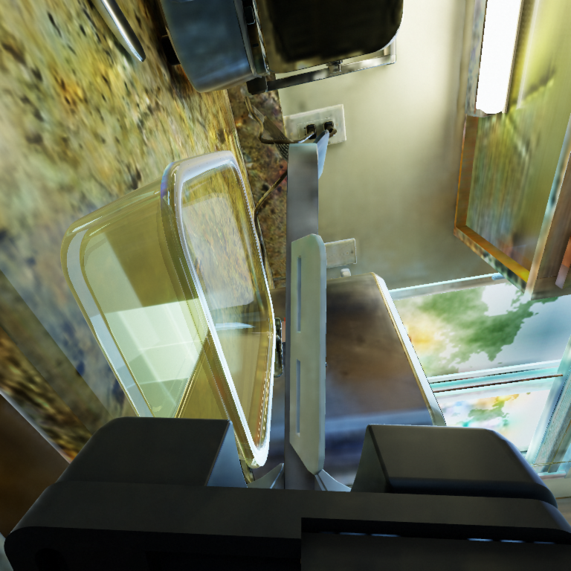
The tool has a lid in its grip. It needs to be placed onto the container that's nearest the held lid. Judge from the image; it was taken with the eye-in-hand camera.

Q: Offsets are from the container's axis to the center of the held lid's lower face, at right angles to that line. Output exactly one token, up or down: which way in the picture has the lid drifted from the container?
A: down

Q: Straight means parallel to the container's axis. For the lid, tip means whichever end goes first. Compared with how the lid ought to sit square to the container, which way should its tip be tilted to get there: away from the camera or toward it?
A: Away from the camera

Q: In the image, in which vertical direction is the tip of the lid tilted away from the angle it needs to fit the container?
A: Up

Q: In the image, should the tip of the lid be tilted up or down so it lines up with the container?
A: down
